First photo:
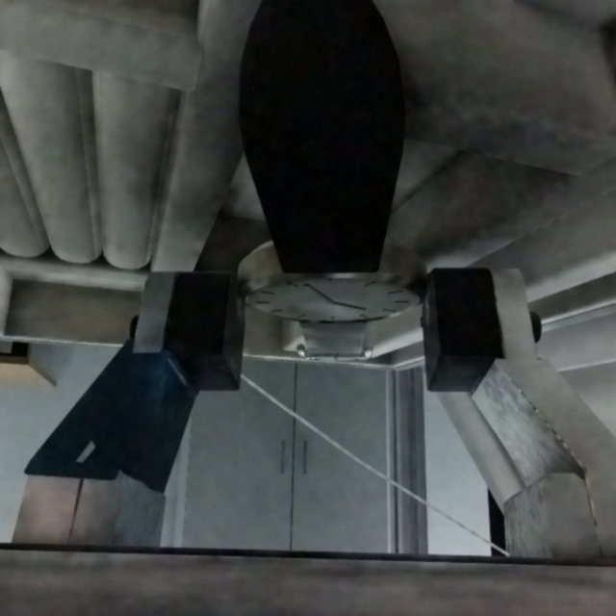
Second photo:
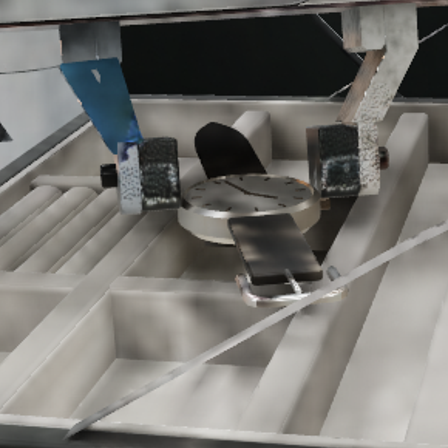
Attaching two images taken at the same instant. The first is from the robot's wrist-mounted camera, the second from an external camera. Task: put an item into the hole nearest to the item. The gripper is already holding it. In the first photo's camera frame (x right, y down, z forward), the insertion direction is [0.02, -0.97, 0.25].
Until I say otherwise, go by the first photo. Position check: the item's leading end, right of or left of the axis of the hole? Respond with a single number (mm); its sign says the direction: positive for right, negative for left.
-0.4
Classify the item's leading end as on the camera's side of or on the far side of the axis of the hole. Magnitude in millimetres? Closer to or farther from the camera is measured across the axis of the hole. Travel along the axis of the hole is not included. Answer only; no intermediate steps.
Far side, 3.6 mm
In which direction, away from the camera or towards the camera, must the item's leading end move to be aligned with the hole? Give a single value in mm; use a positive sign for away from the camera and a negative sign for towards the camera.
-3.6
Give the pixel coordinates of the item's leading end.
x=331, y=262
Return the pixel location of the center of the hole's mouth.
x=334, y=241
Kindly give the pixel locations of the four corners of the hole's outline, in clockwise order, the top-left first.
x=262, y=110, x=574, y=177, x=367, y=300, x=188, y=279
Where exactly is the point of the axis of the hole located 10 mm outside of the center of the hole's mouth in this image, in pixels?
x=333, y=293
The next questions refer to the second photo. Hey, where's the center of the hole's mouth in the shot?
x=249, y=230
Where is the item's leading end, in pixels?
x=249, y=223
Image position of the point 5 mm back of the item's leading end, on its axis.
x=248, y=204
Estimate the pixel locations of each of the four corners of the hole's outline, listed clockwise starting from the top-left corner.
x=200, y=187, x=360, y=191, x=311, y=283, x=120, y=275
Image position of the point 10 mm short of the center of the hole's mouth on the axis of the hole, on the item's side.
x=248, y=191
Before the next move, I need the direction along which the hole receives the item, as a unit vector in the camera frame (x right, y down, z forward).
[0.04, 0.95, 0.31]
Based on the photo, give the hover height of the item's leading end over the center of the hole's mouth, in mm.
2.9 mm
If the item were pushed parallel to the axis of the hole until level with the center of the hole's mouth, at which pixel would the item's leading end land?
x=250, y=234
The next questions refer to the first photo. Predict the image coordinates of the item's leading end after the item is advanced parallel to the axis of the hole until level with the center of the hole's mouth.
x=332, y=248
